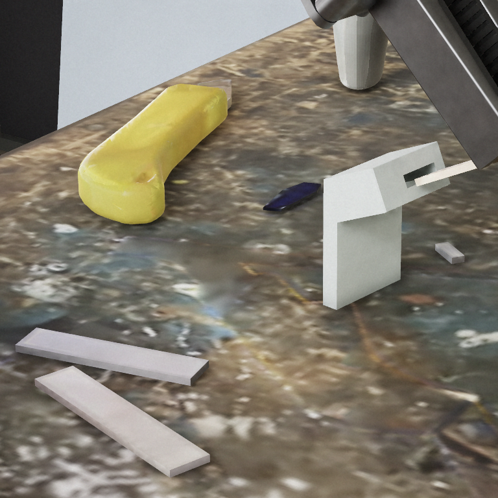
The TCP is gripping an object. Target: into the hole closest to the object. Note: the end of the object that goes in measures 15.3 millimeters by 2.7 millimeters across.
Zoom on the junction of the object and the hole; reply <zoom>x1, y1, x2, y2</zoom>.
<zoom>360, 110, 480, 230</zoom>
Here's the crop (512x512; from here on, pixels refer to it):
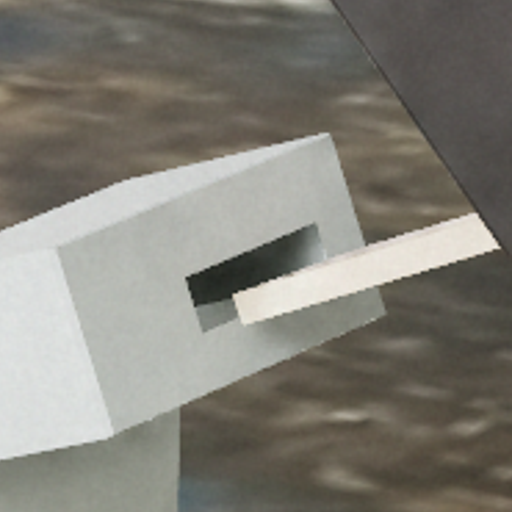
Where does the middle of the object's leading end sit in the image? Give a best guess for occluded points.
(294, 288)
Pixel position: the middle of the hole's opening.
(259, 277)
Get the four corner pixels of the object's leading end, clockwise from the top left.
(232, 294), (345, 252), (355, 282), (243, 325)
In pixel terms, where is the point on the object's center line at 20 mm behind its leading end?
(466, 236)
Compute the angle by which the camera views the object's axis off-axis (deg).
48 degrees
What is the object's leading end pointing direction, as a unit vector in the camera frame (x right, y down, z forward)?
[-0.64, 0.19, 0.74]
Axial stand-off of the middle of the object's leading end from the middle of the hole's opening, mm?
1.7 mm
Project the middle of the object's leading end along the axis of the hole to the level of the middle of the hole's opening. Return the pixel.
(280, 292)
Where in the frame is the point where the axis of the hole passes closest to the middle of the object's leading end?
(274, 273)
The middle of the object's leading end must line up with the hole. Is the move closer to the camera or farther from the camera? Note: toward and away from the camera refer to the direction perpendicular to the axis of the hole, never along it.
closer
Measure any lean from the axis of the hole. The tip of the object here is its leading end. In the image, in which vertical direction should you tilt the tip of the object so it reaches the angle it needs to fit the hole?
Up
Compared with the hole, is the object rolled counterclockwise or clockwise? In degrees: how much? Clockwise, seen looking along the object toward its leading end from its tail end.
clockwise, 2 degrees
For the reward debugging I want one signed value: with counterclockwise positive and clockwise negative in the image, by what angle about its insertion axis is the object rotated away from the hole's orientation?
-2°
